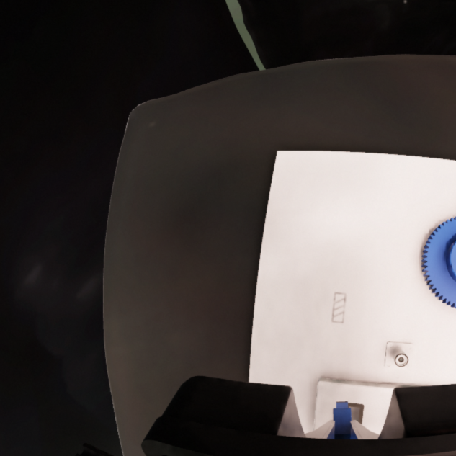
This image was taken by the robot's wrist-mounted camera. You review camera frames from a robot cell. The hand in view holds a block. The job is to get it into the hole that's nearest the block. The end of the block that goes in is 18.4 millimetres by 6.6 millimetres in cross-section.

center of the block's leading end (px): (342, 414)
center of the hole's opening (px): (352, 420)
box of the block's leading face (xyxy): [336, 401, 348, 427]
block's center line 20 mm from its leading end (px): (342, 434)
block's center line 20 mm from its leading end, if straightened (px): (339, 428)
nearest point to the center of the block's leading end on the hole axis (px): (350, 433)
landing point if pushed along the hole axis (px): (345, 403)

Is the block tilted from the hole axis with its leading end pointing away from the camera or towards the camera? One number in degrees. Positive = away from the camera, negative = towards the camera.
-11

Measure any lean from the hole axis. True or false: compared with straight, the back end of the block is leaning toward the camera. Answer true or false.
false

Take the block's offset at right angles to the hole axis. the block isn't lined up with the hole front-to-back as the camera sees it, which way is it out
forward, toward the camera

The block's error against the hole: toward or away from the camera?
Toward

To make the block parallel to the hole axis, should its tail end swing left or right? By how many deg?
left, 7°

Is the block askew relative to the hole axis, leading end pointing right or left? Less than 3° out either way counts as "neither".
left

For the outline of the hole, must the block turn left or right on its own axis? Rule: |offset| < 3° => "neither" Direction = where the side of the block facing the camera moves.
right

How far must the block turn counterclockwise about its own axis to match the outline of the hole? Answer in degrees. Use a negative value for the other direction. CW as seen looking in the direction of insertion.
-7

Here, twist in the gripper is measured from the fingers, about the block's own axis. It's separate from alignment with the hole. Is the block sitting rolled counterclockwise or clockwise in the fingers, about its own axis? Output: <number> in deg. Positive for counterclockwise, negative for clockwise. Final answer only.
3
